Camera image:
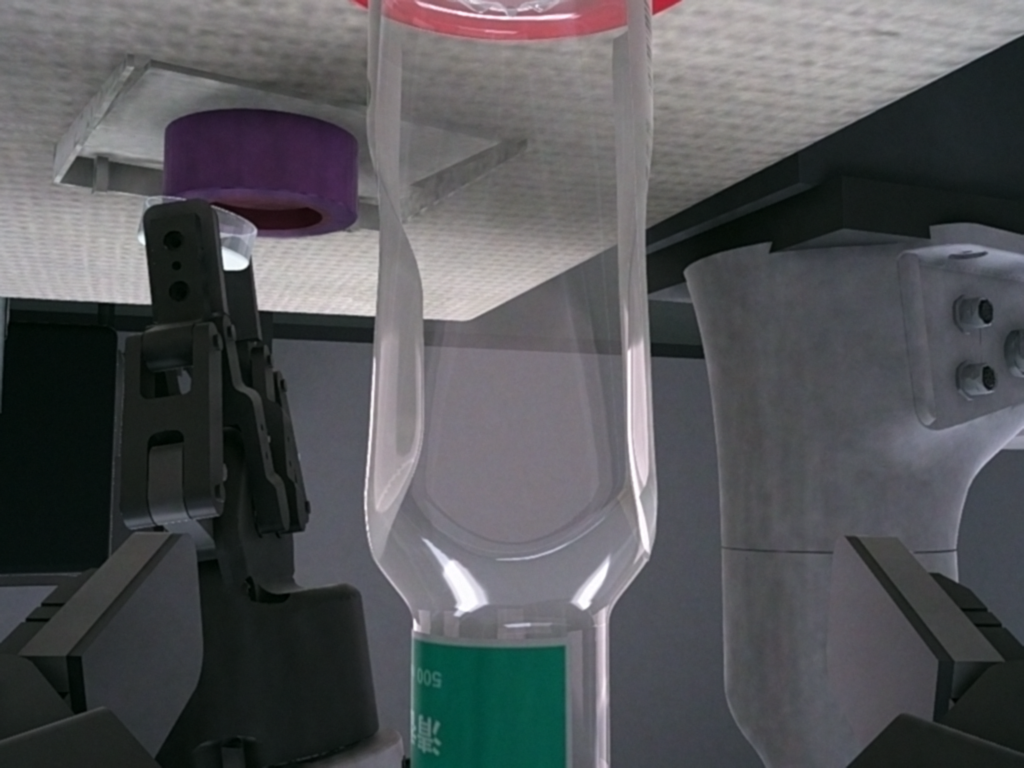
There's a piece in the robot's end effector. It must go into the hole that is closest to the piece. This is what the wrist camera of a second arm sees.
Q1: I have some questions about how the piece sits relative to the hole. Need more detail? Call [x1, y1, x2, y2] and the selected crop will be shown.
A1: [0, 0, 500, 500]
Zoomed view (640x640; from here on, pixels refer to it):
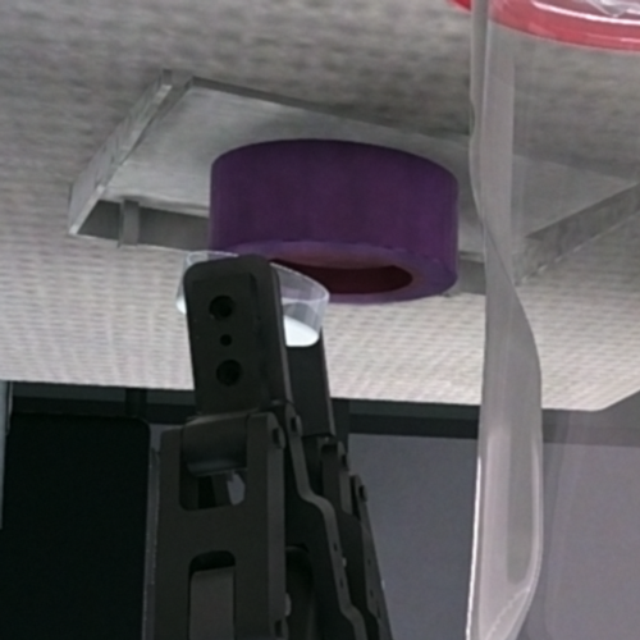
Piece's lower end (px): (258, 277)
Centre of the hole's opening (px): (335, 275)
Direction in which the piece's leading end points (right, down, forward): [0.19, -0.97, 0.15]
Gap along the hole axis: 6.6 mm
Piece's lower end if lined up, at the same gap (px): (334, 298)
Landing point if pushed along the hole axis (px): (259, 253)

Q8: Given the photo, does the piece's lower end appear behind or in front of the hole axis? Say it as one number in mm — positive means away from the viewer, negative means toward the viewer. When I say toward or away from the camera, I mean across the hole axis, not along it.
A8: -18.6

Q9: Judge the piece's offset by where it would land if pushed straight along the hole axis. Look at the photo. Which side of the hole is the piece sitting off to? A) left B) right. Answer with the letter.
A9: A

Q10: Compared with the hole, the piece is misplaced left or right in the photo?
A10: Left

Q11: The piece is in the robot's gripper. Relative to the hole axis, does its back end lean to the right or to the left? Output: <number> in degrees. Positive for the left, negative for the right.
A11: 12

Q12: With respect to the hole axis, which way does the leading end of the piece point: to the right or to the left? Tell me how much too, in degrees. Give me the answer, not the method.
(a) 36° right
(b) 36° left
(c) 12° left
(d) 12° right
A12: d
